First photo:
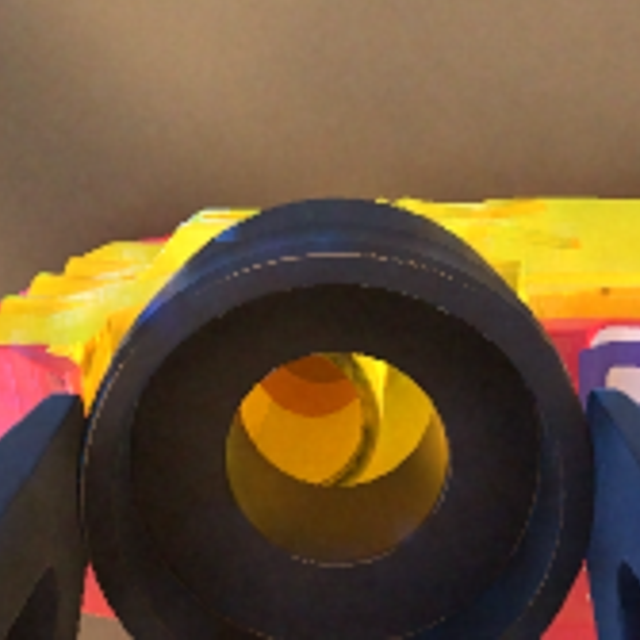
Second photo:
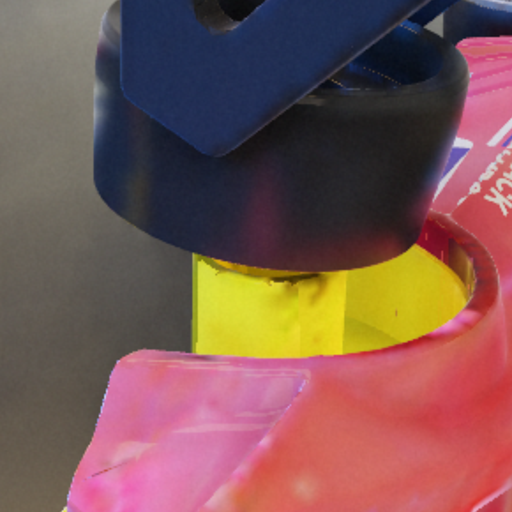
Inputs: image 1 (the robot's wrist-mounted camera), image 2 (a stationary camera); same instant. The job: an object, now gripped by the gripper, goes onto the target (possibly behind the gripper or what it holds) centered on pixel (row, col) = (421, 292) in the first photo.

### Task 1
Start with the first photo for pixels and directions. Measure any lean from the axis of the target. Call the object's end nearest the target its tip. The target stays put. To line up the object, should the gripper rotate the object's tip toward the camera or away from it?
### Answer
Rotate the tip 6° away from the camera.
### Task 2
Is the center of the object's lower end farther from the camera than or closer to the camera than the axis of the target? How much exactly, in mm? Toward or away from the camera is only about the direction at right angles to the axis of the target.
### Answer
5.9 mm closer
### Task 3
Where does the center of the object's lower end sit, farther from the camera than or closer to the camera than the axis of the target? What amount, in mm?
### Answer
5.9 mm closer
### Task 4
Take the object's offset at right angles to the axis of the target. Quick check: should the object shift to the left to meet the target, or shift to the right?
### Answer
It should shift to the left.
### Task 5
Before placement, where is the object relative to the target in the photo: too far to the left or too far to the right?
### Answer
It's too far to the right.
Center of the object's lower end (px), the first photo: (336, 392)
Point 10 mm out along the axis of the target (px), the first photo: (282, 452)
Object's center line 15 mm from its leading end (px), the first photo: (336, 458)
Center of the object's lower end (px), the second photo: (254, 195)
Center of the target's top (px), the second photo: (269, 246)
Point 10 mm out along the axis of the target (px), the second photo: (271, 177)
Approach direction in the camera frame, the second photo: [0.05, 0.92, 0.38]
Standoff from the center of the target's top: 4.3 mm
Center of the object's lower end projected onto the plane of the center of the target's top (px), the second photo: (253, 224)
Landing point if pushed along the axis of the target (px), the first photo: (338, 381)
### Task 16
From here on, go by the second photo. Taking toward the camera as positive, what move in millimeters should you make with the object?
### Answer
6.7 mm
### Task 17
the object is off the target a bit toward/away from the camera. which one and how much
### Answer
away, 6.7 mm
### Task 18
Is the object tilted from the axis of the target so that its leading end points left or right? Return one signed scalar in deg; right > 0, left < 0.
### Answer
-8
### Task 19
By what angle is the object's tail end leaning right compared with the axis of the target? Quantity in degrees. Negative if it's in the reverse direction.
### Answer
+8
